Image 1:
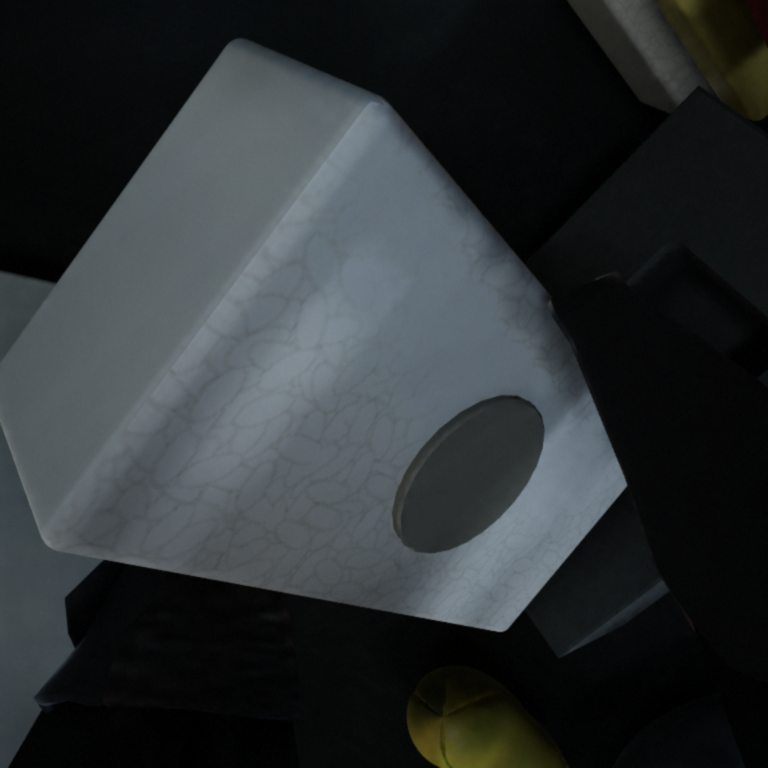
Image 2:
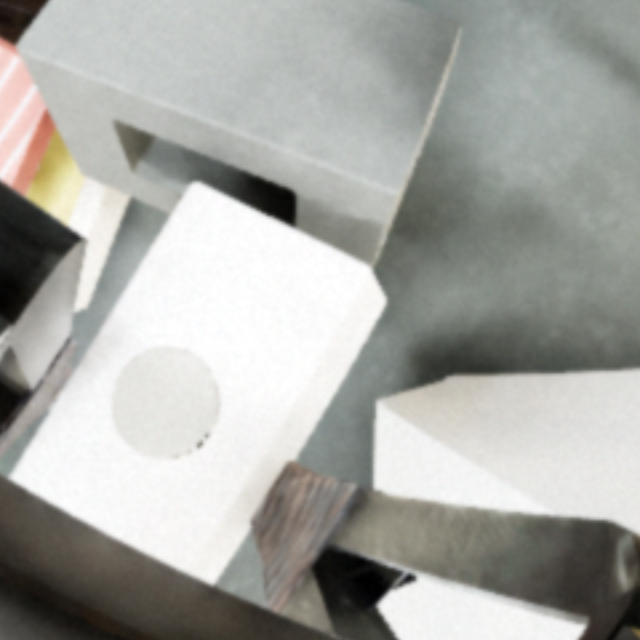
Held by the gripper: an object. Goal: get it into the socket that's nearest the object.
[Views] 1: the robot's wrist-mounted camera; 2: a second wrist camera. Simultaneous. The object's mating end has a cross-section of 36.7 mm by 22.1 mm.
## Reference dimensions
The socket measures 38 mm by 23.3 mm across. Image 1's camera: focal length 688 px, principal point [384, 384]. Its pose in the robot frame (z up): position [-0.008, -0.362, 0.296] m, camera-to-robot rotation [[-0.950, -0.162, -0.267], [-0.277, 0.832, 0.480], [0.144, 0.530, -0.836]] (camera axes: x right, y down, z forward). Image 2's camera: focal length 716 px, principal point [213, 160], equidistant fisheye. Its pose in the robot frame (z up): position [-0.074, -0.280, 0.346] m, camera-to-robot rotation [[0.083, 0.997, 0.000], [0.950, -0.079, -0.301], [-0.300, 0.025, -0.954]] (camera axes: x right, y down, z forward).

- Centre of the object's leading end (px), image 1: [532, 490]
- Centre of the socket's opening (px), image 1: [629, 379]
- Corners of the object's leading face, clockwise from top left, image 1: [556, 358], [673, 436], [505, 637], [413, 535]
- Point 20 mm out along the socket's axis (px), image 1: [587, 354]
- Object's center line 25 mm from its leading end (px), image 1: [451, 442]
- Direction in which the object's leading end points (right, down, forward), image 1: [0.56, 0.35, 0.75]
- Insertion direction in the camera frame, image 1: [0.55, 0.15, 0.82]
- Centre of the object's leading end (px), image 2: [293, 239]
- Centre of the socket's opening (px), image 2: [205, 181]
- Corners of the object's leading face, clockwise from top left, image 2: [191, 176], [373, 265], [390, 298], [231, 218]
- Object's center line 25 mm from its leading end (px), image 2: [221, 360]
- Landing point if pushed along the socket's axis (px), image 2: [306, 212]
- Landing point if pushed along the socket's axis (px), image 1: [546, 491]
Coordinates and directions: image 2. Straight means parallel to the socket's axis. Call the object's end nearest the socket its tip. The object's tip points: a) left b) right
b
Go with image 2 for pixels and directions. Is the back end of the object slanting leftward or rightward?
It slants leftward.
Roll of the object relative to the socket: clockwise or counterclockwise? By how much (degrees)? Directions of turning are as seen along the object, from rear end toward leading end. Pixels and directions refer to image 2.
13° counterclockwise
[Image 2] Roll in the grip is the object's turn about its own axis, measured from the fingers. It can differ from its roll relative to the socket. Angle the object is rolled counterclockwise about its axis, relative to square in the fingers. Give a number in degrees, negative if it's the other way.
34
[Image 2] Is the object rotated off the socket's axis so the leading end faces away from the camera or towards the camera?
Towards
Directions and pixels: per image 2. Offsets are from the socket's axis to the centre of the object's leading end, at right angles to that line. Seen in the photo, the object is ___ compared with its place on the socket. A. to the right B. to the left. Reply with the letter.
A
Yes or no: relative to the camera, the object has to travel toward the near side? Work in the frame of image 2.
No
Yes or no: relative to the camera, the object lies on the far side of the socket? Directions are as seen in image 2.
No
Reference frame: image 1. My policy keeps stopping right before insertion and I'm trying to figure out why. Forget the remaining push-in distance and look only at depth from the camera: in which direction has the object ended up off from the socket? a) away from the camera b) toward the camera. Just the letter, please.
a
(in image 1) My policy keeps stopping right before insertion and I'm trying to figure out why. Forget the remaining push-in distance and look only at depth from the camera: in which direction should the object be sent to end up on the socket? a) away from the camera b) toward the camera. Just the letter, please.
b
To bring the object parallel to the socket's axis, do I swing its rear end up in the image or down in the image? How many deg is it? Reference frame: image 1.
11° down
